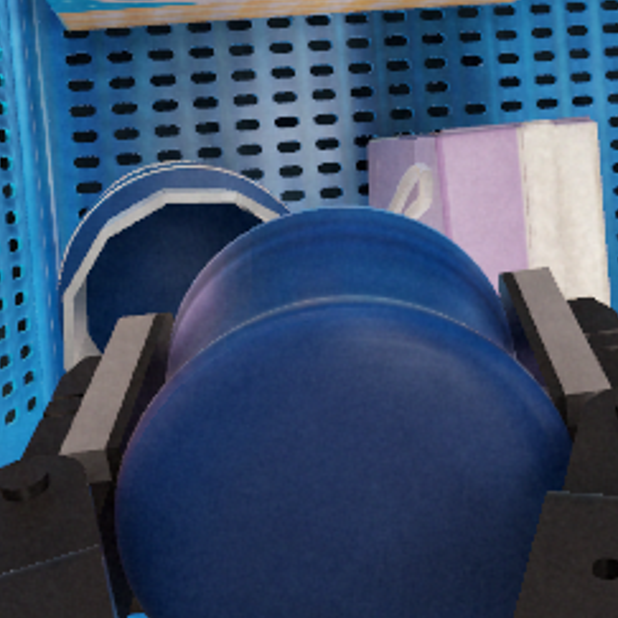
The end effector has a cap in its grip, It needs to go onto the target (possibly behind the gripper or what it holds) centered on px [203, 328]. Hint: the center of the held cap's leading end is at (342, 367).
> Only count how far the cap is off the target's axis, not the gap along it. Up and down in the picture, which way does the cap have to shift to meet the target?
Up

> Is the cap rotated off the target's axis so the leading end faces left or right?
right

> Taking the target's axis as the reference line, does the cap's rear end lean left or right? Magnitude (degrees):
left, 8°

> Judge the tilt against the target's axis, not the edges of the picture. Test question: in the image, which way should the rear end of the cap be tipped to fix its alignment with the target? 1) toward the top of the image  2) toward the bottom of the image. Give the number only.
1

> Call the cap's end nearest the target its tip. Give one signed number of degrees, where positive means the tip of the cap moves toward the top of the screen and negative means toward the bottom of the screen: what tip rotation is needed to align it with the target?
-17

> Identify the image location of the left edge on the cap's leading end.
(168, 362)

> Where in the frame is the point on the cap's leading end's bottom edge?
(340, 514)

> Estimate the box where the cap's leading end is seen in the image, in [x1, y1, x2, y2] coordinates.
[168, 205, 511, 514]

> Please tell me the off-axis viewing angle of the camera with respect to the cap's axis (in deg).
27°

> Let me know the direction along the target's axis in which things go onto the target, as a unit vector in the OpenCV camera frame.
[-0.21, -0.03, 0.98]

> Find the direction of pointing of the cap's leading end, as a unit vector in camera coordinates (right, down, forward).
[-0.06, -0.32, 0.95]

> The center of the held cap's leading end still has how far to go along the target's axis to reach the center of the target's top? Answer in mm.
Hard to tell from nearly end-on: roughly 1 to 18 mm. A side view would settle it.

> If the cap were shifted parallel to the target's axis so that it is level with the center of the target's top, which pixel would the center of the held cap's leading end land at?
(324, 349)

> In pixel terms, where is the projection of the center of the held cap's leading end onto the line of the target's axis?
(208, 344)
